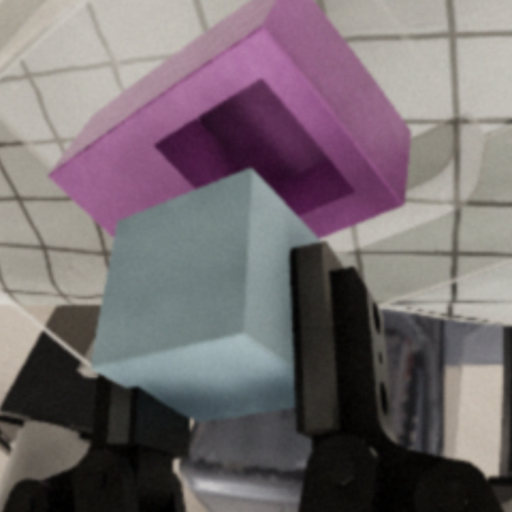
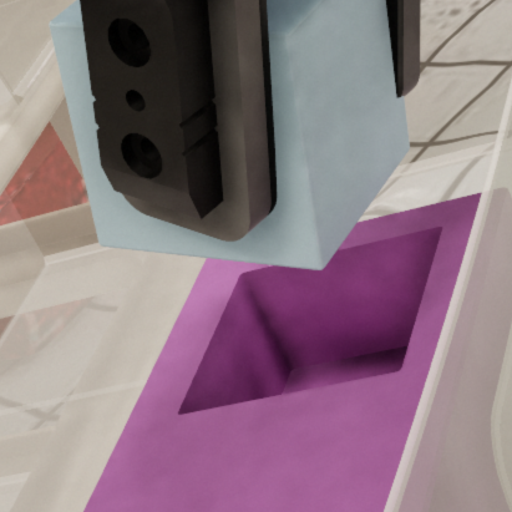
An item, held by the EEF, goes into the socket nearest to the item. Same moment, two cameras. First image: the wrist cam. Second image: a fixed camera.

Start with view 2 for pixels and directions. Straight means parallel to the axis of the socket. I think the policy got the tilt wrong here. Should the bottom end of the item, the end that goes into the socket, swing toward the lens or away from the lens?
toward
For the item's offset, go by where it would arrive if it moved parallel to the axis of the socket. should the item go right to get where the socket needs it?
no
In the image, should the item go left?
Yes
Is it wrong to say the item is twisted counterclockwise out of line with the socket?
Yes
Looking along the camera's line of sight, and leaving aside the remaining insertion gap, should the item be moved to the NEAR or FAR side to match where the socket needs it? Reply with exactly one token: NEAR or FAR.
FAR
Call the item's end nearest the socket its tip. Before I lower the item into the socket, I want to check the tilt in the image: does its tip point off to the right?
No
